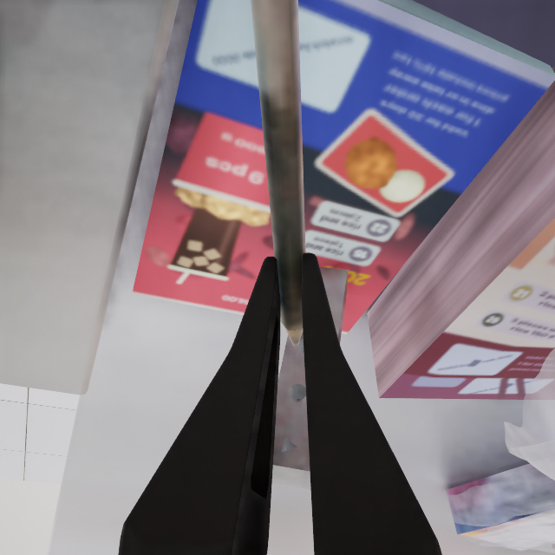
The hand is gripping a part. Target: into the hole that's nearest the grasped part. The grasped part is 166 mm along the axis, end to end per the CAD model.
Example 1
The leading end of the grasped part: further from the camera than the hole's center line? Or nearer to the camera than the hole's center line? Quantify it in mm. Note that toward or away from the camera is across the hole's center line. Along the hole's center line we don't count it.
further, 5.5 mm
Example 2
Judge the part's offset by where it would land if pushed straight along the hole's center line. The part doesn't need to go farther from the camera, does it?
No, it doesn't.
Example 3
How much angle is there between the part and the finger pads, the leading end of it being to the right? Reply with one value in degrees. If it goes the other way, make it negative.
0
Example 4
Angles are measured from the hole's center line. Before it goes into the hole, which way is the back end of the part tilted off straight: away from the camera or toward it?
The back end is tilted 4° away from the camera.
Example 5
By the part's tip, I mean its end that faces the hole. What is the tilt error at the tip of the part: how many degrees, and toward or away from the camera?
4° toward the camera
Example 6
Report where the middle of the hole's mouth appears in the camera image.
(297, 392)
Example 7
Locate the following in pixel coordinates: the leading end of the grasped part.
(295, 350)
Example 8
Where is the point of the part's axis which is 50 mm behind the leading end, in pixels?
(289, 239)
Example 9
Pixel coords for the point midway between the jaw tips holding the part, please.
(291, 265)
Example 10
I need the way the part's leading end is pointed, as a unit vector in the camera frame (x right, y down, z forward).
[0.06, 0.68, 0.73]
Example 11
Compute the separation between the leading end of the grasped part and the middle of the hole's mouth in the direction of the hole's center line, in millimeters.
19.2 mm
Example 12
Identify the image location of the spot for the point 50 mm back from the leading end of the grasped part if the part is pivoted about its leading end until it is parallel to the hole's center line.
(288, 250)
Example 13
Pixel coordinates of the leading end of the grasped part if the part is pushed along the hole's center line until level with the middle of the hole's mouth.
(298, 378)
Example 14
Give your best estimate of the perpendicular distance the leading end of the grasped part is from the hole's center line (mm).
5.5 mm
